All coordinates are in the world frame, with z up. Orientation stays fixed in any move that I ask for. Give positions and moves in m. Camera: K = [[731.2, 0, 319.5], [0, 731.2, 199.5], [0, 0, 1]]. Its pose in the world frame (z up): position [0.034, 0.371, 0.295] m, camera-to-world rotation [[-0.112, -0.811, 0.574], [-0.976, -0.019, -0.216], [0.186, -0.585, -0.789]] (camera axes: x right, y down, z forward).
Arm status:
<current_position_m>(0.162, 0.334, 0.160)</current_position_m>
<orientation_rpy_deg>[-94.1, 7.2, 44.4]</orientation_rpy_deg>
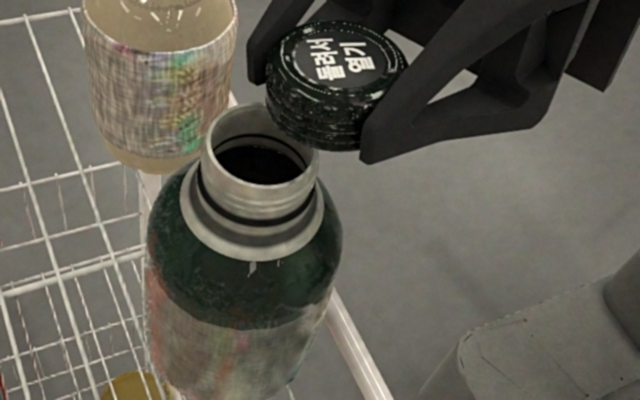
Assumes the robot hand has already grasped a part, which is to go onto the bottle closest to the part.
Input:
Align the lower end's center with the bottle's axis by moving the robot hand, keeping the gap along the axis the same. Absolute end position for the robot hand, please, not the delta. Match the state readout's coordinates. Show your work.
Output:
Now at (0.162, 0.334, 0.160)
Move by (-0.004, 0.018, 0.000)
x: 0.162 - 0.004 = 0.158
y: 0.334 + 0.018 = 0.352
z: 0.160 + 0.000 = 0.160
=> (0.158, 0.352, 0.160)

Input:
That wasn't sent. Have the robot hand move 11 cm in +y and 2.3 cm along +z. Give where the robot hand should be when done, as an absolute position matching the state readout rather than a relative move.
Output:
(0.162, 0.444, 0.183)
